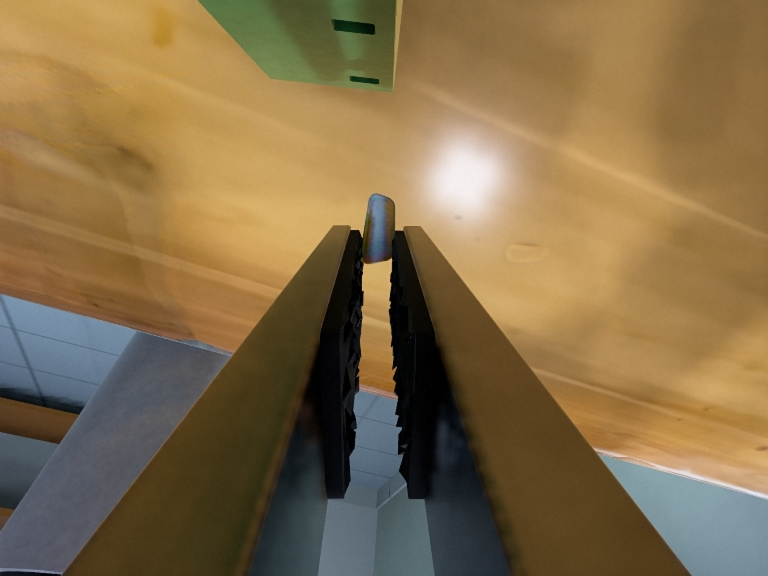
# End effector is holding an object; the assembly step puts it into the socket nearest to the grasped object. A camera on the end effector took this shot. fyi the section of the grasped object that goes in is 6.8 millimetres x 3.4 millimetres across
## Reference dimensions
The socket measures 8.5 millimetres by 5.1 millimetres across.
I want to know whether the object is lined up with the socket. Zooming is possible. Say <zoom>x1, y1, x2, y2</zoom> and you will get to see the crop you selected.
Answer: <zoom>210, 10, 570, 370</zoom>
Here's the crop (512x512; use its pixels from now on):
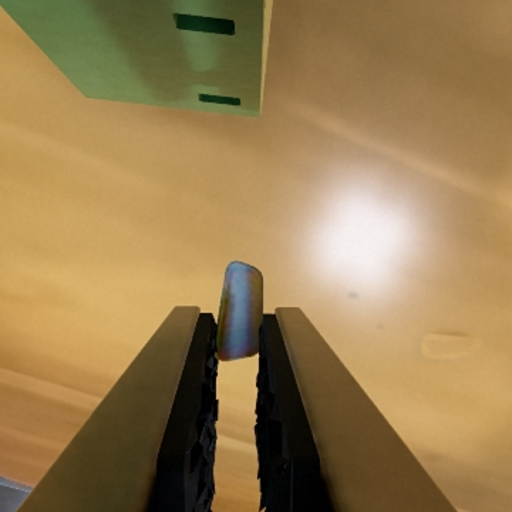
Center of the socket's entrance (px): [204, 24]
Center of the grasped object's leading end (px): [244, 262]
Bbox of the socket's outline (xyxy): [171, 12, 235, 35]
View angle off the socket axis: 69 degrees
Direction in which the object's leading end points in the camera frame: [0.11, -0.99, -0.08]
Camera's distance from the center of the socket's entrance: 9.5 cm
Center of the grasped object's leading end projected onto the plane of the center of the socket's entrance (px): [268, 33]
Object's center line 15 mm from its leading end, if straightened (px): [234, 359]
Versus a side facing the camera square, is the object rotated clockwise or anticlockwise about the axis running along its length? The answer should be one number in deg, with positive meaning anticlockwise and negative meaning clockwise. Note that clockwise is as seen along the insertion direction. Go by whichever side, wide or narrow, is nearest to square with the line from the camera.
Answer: -7
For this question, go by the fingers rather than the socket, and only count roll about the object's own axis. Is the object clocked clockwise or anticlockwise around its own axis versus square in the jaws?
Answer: Clockwise
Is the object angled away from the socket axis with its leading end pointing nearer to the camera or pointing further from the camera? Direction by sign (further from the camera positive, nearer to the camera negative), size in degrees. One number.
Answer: 7
